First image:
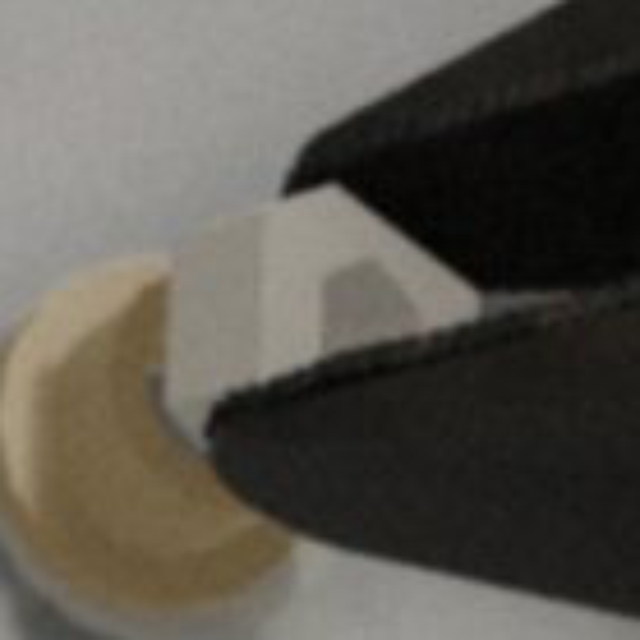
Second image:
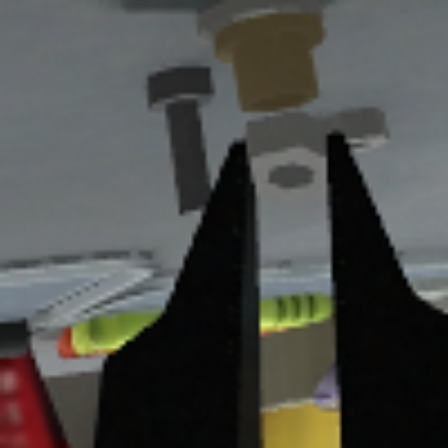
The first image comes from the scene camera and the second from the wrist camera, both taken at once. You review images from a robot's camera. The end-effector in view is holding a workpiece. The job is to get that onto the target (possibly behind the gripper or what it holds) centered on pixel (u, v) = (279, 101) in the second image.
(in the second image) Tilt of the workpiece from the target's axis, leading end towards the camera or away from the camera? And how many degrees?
Away, 21°
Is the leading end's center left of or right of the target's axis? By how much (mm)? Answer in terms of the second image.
0 mm
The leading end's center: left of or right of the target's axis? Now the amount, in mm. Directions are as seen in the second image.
0 mm
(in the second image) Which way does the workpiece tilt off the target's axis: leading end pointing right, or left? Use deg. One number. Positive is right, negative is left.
7
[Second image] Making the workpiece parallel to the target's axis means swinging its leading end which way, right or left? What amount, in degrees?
Left, 7°
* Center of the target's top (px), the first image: (230, 384)
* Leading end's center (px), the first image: (276, 359)
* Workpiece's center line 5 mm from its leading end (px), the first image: (372, 332)
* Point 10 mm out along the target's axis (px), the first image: (333, 312)
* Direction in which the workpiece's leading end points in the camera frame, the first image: [-0.66, 0.26, 0.70]
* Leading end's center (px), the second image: (289, 139)
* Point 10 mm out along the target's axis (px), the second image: (294, 183)
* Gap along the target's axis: 5 mm
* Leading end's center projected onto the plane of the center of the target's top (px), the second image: (282, 101)
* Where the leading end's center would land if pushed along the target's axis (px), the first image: (228, 393)
